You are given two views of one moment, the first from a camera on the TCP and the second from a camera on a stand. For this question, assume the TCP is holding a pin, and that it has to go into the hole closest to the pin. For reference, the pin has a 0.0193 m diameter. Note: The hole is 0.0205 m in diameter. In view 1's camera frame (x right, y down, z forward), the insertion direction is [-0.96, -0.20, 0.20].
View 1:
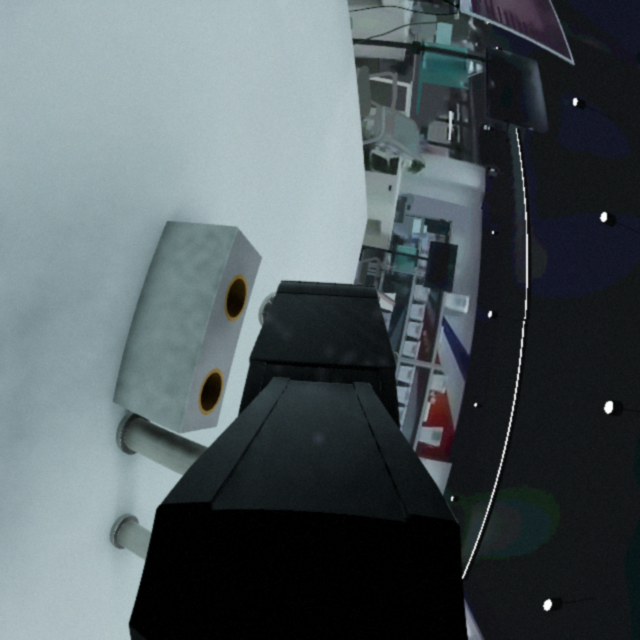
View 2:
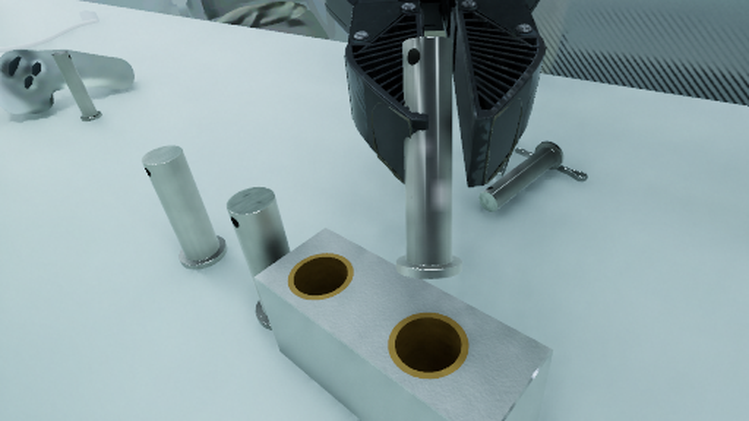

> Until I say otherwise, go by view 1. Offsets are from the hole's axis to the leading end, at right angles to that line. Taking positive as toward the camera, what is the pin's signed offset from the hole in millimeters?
+7.1 mm
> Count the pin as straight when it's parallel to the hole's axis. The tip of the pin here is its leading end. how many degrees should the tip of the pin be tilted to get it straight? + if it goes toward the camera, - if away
+26°
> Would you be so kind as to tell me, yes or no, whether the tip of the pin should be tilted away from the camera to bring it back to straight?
No
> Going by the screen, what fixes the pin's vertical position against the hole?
Bring it higher
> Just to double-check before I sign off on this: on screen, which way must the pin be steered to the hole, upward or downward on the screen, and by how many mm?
Upward, 2.3 mm
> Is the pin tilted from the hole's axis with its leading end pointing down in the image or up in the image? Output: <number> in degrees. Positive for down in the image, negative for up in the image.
-11
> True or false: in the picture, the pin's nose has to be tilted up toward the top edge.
False
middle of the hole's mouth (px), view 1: (236, 298)
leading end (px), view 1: (274, 310)
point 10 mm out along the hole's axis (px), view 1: (253, 301)
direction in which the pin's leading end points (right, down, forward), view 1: [-0.73, -0.35, 0.59]
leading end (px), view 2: (429, 269)
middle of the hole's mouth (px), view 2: (427, 343)
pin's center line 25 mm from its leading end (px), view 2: (428, 184)
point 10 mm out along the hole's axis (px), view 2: (426, 322)
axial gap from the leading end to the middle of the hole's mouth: 24.3 mm
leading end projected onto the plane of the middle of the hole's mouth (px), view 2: (431, 324)
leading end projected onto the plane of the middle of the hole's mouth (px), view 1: (229, 301)
